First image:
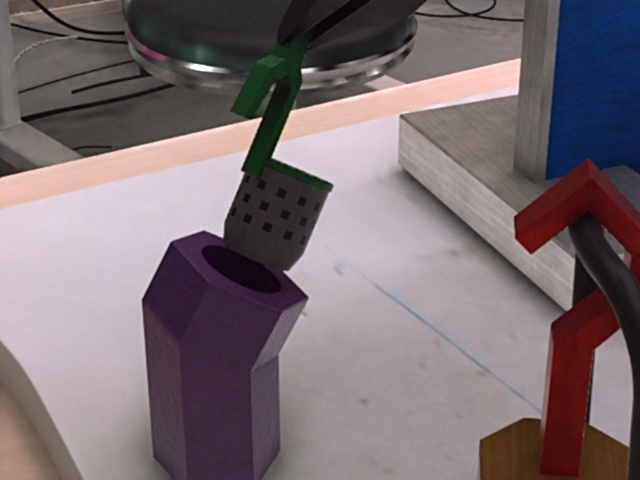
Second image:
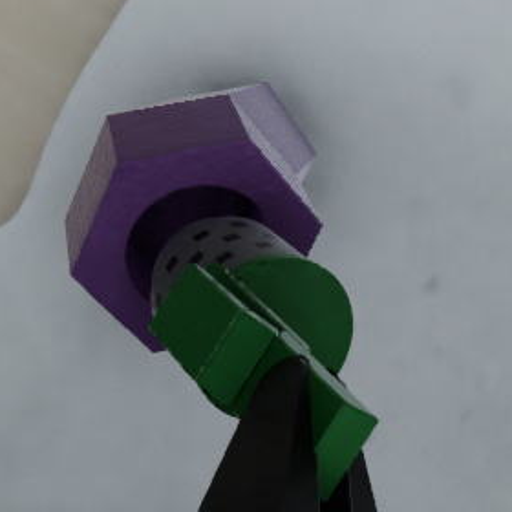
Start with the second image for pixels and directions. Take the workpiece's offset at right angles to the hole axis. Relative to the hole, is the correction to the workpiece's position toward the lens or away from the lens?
Toward the lens
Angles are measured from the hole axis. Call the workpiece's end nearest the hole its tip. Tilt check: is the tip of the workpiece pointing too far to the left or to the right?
left
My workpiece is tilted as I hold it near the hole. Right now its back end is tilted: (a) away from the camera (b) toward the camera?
b
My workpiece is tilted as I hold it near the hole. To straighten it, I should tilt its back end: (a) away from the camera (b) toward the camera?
a
